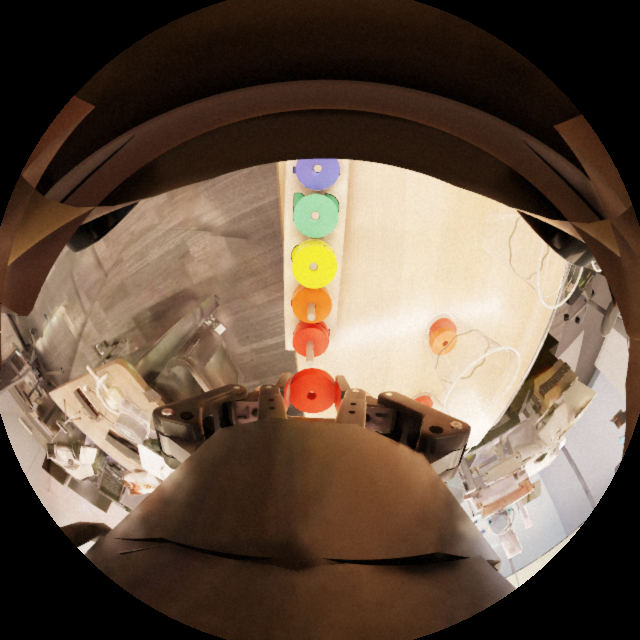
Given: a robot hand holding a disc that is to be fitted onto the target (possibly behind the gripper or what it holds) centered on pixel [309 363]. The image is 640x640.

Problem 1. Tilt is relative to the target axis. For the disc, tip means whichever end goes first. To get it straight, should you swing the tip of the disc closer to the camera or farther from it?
closer
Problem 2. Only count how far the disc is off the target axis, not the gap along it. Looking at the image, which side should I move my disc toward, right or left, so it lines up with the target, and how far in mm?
Left, 2 mm
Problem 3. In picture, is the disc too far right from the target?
Yes
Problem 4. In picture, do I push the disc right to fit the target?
No
